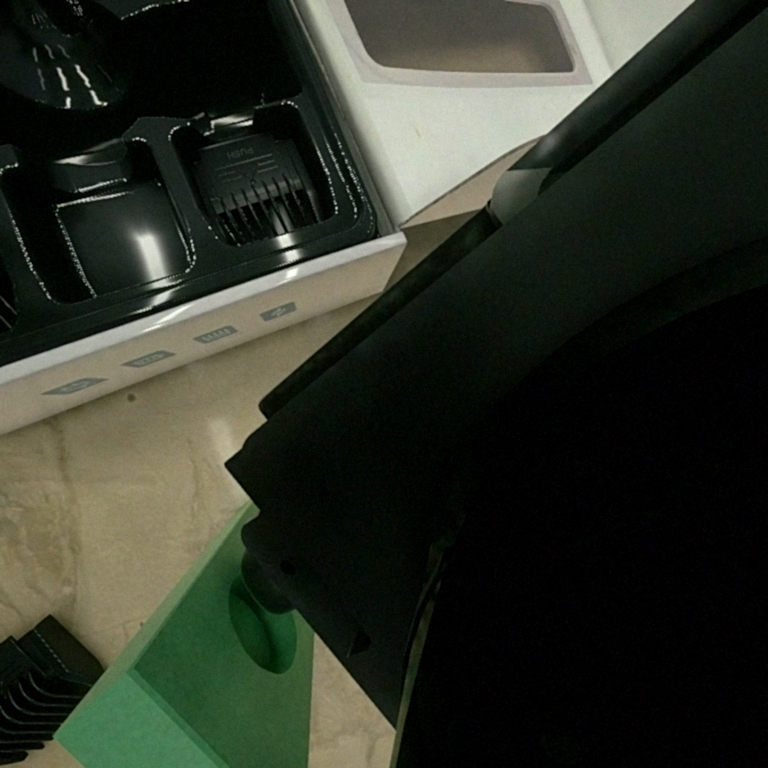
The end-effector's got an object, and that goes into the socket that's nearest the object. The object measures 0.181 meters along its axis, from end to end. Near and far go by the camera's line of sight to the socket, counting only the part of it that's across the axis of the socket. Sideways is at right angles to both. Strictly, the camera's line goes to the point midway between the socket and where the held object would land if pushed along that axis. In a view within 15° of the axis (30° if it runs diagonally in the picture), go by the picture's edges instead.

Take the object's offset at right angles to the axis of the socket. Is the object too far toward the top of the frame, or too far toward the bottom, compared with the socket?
Too far toward the top

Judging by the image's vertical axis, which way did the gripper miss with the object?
Up

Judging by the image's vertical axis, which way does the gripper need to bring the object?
Down

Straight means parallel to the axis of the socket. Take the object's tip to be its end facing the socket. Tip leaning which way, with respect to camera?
Toward the camera.

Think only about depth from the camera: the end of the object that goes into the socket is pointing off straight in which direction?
Toward the camera
